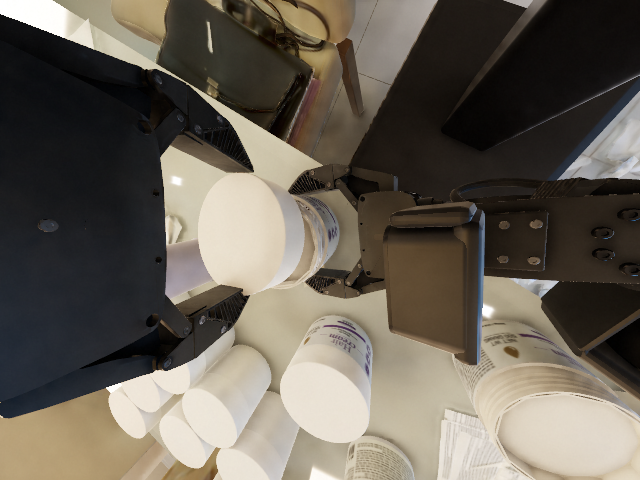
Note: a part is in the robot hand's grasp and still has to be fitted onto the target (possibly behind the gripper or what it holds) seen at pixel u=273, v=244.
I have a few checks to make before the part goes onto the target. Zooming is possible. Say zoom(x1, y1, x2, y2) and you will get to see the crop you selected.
zoom(130, 160, 370, 400)
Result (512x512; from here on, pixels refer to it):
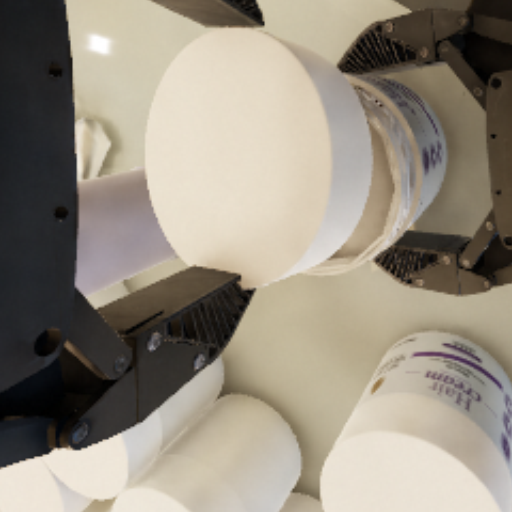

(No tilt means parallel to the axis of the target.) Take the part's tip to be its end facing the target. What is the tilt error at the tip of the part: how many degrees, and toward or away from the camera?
5.5° toward the camera

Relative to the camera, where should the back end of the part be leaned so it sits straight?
Toward the camera

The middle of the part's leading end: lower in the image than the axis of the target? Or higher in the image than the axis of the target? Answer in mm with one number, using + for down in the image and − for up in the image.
-14

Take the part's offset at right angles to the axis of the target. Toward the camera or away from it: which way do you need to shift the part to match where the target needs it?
Toward

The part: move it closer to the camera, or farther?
Closer

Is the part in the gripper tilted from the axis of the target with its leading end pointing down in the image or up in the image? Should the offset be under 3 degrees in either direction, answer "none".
Down
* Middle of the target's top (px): (305,180)
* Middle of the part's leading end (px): (274,158)
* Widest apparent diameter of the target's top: 203 px
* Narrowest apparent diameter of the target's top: 172 px
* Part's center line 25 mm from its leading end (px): (227,159)
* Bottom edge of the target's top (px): (338,274)
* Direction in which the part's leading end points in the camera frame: [0.43, -0.04, 0.90]
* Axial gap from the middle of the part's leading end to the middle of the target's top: 10 mm
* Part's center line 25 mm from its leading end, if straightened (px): (235,168)
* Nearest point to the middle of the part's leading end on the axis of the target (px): (293,185)
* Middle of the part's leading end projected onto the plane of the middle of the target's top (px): (287,155)
